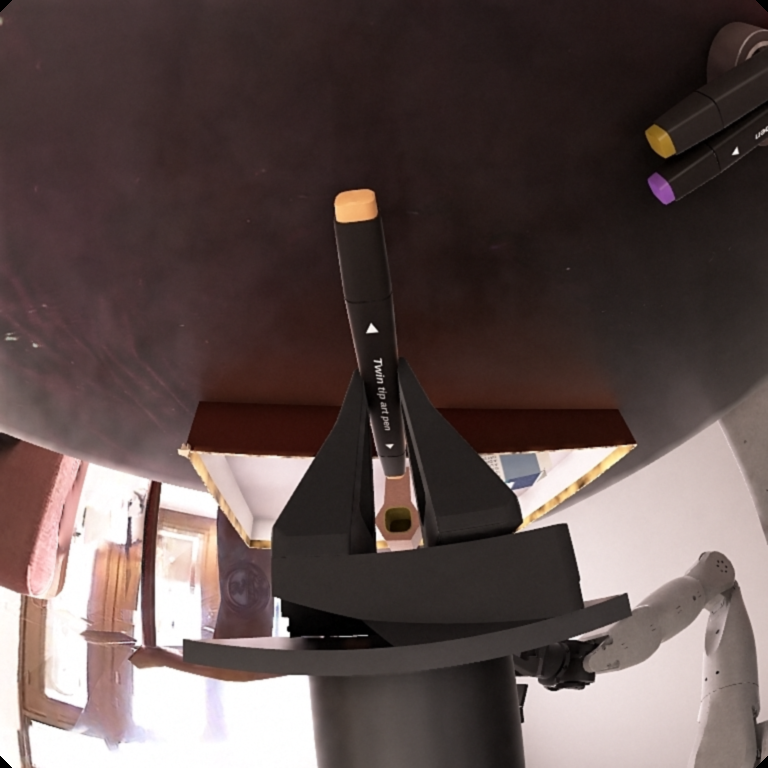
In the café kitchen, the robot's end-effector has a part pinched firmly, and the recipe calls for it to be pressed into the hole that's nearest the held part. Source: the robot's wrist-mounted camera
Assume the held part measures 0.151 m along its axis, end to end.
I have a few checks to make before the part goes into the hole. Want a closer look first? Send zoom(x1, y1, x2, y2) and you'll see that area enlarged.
zoom(330, 390, 500, 560)
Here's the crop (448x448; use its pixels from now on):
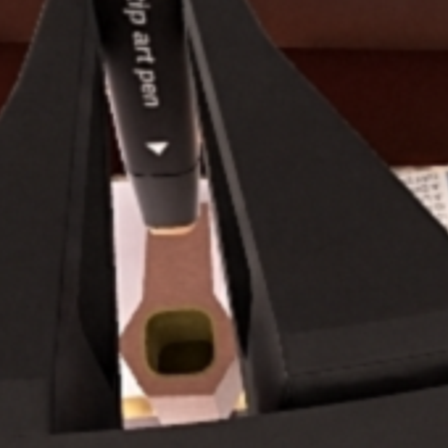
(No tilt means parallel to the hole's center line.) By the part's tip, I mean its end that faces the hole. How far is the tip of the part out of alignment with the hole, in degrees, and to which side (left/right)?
3 degrees, left
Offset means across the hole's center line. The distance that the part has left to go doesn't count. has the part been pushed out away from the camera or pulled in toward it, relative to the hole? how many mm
pushed out away from the camera, 1.3 mm
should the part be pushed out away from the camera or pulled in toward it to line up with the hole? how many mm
pulled in toward the camera, 1.3 mm
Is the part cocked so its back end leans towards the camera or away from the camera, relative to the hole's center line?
away
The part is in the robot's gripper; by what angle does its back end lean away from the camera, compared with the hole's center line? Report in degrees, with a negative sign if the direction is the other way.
3
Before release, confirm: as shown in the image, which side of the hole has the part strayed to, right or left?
Right
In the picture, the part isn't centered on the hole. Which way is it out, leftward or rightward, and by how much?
Rightward, 6.9 mm
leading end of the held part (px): [171, 213]
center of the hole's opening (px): [179, 341]
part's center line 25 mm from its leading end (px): [162, 155]
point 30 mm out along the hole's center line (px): [169, 312]
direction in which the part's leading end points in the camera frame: [0.09, 0.64, 0.76]
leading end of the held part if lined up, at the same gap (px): [141, 228]
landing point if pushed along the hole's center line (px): [200, 331]
